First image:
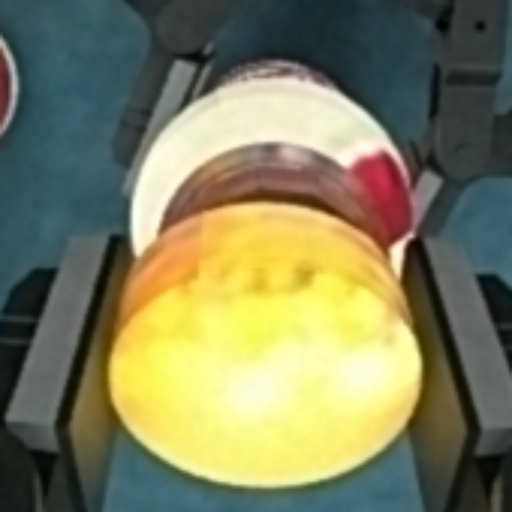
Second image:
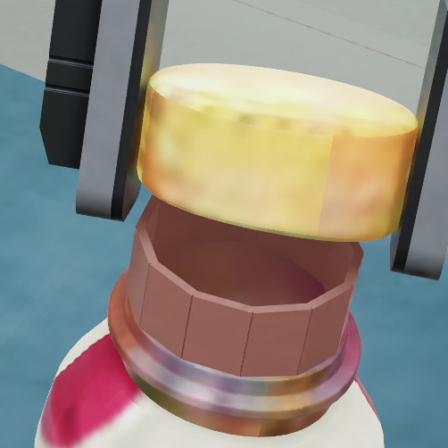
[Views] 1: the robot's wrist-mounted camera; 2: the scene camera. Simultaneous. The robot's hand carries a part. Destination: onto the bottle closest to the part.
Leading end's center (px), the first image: (261, 315)
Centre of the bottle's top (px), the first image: (273, 290)
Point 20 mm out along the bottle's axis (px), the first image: (274, 340)
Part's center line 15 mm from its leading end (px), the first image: (262, 390)
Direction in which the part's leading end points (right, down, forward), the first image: [0.00, -0.35, 0.94]
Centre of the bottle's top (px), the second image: (250, 238)
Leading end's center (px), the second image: (268, 202)
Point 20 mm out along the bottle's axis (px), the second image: (270, 123)
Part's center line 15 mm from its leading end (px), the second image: (286, 102)
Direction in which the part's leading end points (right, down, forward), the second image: [-0.14, 0.94, 0.30]
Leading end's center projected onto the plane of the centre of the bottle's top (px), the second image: (263, 233)
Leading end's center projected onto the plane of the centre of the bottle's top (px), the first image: (261, 302)
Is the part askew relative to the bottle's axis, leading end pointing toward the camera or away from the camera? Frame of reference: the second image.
Toward
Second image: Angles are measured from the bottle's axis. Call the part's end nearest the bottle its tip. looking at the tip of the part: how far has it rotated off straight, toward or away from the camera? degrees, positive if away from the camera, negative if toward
-18.4°
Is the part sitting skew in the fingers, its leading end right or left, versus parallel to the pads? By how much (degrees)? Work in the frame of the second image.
Right, 0.3°
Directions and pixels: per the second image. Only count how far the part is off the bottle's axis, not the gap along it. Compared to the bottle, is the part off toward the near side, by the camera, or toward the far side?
Toward the far side, 2.0 mm.
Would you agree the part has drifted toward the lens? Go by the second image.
No
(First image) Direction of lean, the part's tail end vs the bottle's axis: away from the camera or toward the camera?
Away
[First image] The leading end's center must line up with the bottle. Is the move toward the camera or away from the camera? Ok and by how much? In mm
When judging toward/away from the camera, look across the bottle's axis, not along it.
Toward, 2.0 mm
